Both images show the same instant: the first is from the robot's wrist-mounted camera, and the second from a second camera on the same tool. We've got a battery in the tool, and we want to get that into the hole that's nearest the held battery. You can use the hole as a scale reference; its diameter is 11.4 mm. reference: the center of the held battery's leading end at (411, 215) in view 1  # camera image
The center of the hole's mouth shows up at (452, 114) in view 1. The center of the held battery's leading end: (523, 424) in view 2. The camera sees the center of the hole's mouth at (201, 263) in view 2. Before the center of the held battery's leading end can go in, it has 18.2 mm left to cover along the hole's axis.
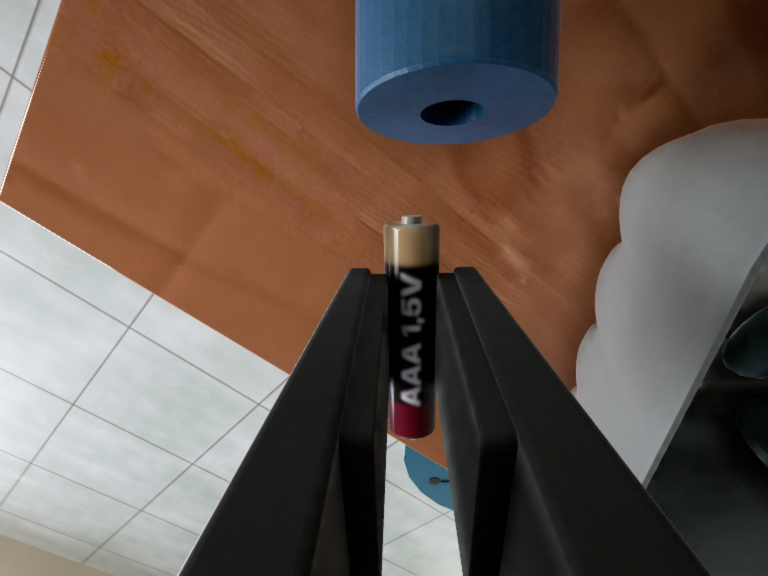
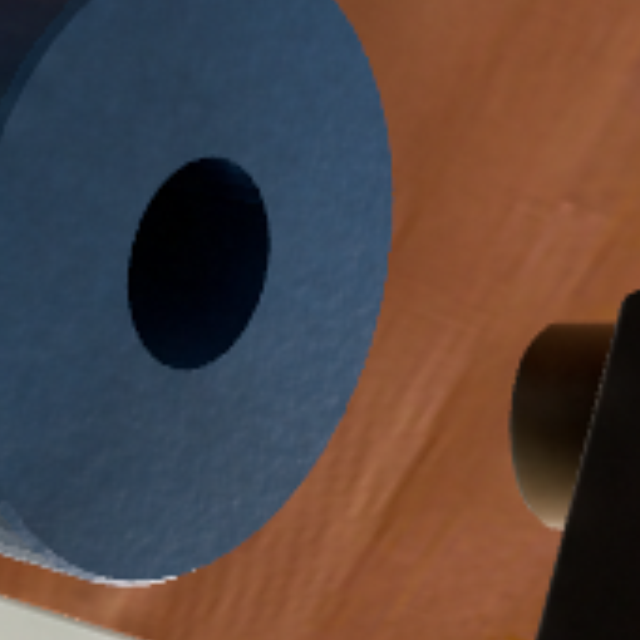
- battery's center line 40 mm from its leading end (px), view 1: (411, 406)
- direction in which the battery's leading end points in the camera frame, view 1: [-0.02, -0.96, -0.28]
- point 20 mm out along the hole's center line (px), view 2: (518, 330)
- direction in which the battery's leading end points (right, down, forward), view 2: [-0.93, 0.02, 0.37]
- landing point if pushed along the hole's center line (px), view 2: (244, 359)
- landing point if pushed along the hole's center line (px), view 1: (412, 113)
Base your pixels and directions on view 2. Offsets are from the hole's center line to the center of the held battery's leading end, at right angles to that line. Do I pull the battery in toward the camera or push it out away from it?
Pull it in toward the camera, 5 mm.
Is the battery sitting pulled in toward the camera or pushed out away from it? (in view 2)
Pushed out away from the camera, 5 mm.
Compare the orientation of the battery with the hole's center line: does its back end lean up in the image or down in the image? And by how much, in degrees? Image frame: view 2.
up, 11 degrees
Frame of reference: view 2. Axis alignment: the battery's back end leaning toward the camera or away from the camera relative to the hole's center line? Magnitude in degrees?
away, 7 degrees
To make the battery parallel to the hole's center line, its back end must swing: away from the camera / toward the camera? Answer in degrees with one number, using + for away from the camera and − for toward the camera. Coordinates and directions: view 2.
-7
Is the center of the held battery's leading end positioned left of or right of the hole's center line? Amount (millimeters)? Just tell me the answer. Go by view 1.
left, 7 mm
